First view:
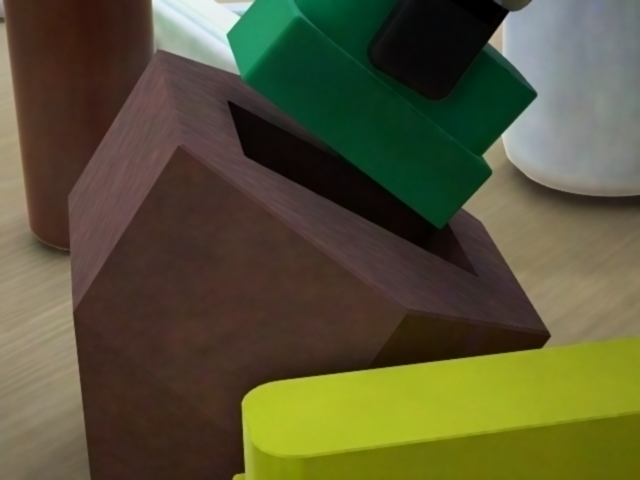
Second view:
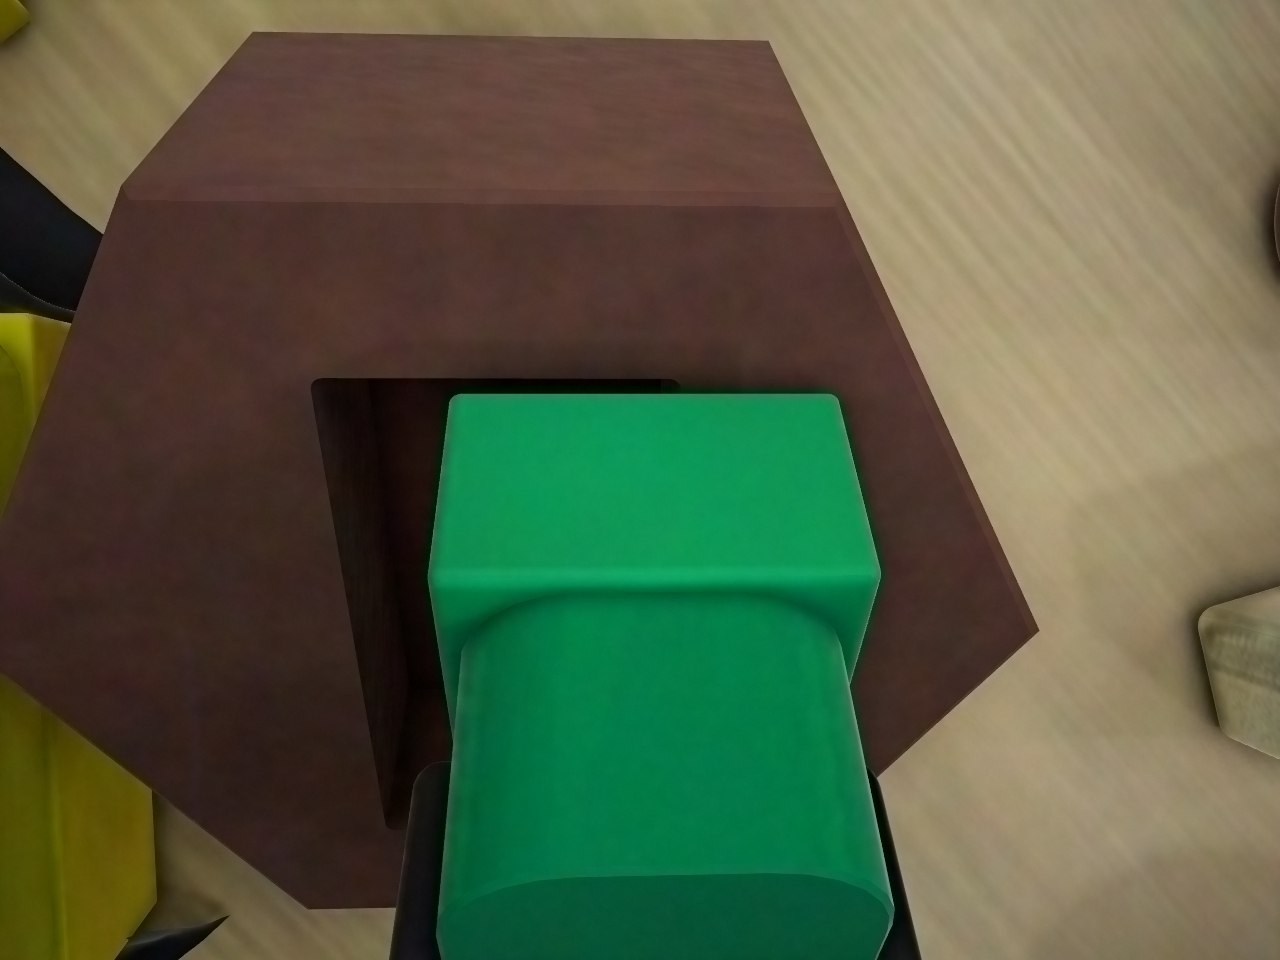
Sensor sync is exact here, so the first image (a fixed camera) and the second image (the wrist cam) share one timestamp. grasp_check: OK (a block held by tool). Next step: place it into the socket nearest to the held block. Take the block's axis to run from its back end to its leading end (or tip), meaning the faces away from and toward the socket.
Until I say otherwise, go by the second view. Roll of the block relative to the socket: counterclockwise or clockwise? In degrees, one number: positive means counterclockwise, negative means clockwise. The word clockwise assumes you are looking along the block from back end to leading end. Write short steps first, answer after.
Across its leading end, its midline runs from (476, 637) to (790, 633)
Matched to the socket, that would run from (476, 637) to (790, 633)
So it's rolled about 0°
Final answer: 0
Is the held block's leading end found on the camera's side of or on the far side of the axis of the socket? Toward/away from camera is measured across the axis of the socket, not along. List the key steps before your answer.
The second view: leading end at (634, 635), socket at (511, 639)
The first view: leading end at (333, 132), socket at (352, 188)
Let g be the gap along the axis, d the offset away from the second view's camera, and s the offset to the right in the second view
s ≈ 12.6 mm
In the second view it looks -1.1 mm out along the axis: 0.7 g + 0.71 d - 0.05 s = -1.1
In the first view it looks -11.3 mm across the axis (right is positive): 0.92 d - 0.39 s = -11.3
Solving: g = 6.4 mm, d = -6.9 mm
Final answer: camera's side
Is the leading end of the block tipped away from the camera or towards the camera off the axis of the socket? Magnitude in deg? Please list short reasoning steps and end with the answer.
Leading end at (634, 635)
30 mm back along its center line: (647, 937)
If it were straight, that would be at (648, 909)
The difference has a component of 32.1 px away from the camera
At about 7.24 px/mm, that's 32.1 / 7.24 = 4.4 mm
Its back end leans asin(4.4 / 30) = 8° that way, so its leading end points towards the camera
Final answer: towards, 8°
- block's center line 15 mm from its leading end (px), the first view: (375, 85)
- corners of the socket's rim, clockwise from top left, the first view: (226, 99), (443, 215), (479, 278), (244, 156)
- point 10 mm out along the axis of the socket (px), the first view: (375, 153)
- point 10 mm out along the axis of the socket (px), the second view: (506, 710)
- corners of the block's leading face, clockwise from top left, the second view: (448, 393), (841, 393), (756, 794), (494, 798)
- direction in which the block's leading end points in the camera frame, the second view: [-0.04, -0.71, 0.71]
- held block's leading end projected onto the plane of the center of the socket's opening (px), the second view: (632, 591)
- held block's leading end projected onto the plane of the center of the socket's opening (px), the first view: (319, 153)
